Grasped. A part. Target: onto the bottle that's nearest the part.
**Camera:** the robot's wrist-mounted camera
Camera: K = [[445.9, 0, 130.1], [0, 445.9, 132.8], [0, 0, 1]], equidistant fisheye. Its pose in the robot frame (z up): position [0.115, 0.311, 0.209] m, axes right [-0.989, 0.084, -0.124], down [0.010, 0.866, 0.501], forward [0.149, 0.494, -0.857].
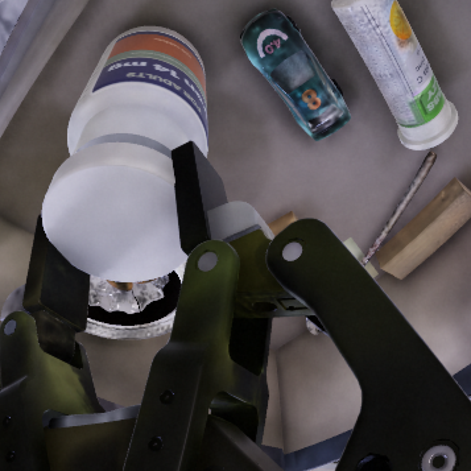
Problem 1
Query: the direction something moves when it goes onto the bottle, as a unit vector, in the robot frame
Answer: [0.00, 0.00, -1.00]
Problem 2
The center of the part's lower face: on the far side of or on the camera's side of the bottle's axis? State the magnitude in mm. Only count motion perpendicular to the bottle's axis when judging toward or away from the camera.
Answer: far side, 1.7 mm
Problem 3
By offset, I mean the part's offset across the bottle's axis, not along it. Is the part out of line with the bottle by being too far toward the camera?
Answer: No
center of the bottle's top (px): [127, 189]
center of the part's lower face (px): [123, 207]
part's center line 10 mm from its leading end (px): [119, 228]
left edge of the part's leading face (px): [49, 191]
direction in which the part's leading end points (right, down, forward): [0.11, -0.49, 0.86]
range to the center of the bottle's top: 14.2 cm
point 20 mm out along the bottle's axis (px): [118, 231]
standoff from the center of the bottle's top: 7.3 mm
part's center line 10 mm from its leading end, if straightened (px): [118, 229]
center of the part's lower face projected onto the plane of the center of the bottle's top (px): [126, 192]
